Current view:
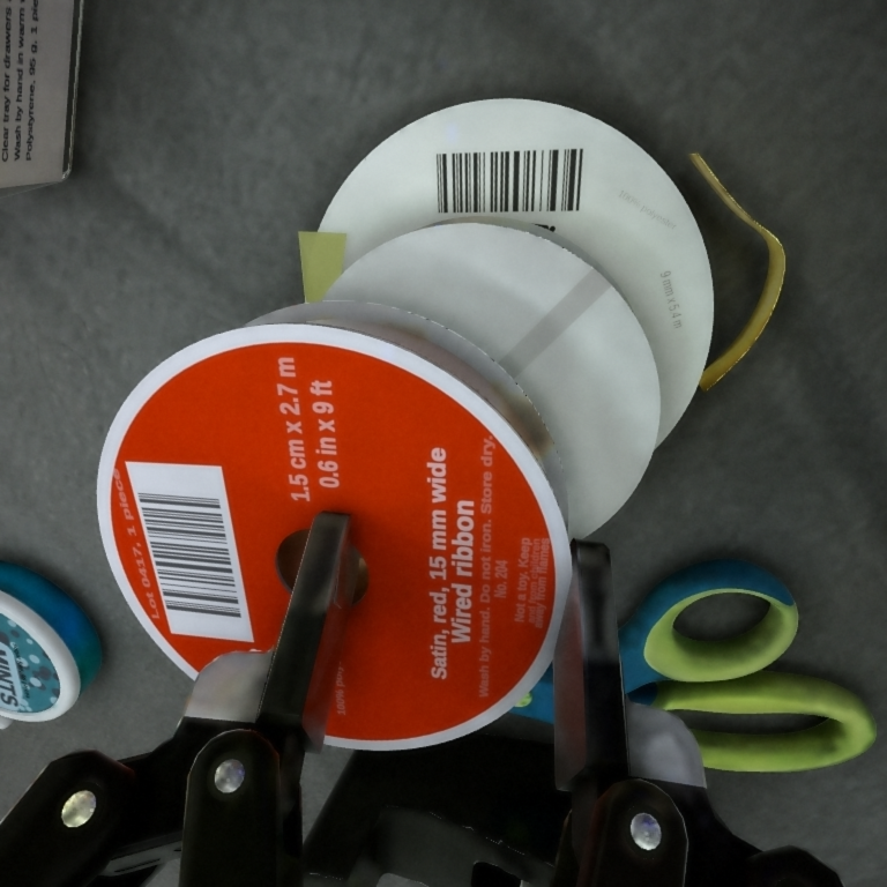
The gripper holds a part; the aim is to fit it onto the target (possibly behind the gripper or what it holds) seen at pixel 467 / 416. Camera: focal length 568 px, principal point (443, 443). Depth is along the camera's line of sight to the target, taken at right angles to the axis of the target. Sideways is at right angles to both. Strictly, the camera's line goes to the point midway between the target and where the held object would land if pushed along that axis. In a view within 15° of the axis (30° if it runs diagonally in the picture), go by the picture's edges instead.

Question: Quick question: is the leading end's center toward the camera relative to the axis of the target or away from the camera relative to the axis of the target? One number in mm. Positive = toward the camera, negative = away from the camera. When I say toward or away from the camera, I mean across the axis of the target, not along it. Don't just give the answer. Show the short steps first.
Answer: Leading end at (359, 510), target at (467, 416)
Gap along the axis ≈ 5.7 mm
Pushed straight on, it lands at (366, 498)
Its miss has a component of 118.8 px away from the camera
Scale that way ≈ 3.6 px/mm
Offset = 118.8 / 3.6 = 33.0 mm
Answer: -33.0
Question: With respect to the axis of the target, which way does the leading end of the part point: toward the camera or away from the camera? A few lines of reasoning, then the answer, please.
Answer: If it were straight, the part would be seen about 38° from end-on
It's seen about 35° from end-on
Its back end leans 38 - 35 = 3° toward the camera, so its leading end points away from the camera
Answer: away
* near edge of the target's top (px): (563, 243)
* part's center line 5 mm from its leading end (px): (352, 520)
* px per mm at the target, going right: 4.4
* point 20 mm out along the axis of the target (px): (452, 455)
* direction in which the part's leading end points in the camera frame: [0.18, -0.39, 0.91]
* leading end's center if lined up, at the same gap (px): (463, 426)
